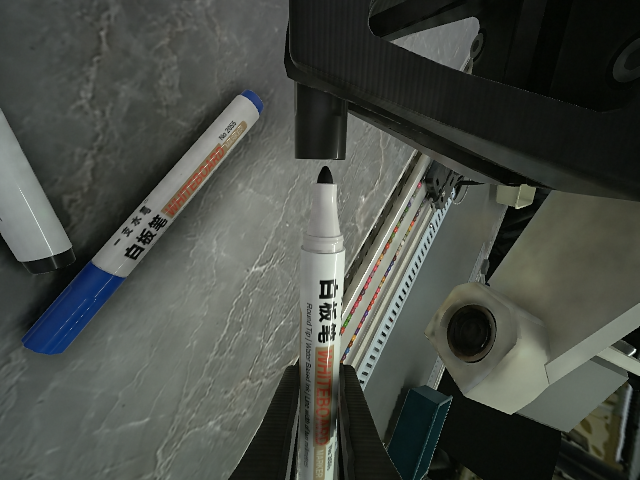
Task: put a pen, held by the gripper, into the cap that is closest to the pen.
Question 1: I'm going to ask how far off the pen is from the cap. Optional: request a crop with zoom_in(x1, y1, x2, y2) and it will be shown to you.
zoom_in(260, 110, 400, 250)
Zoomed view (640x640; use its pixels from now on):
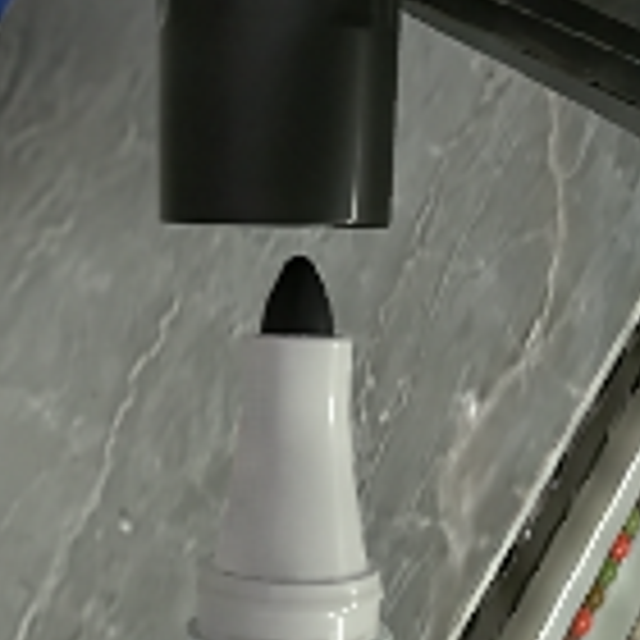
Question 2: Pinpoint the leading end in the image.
(299, 254)
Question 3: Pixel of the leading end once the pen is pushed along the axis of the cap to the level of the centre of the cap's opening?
(300, 226)
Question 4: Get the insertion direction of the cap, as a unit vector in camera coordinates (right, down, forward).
[0.02, -0.95, -0.32]
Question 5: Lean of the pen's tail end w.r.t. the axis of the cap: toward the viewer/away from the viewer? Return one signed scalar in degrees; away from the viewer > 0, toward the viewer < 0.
-4
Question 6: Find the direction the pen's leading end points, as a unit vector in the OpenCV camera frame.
[0.03, -0.97, -0.25]
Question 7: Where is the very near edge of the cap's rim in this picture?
(273, 226)
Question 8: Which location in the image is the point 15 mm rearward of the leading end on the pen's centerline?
(292, 497)
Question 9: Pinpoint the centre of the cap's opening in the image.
(274, 225)
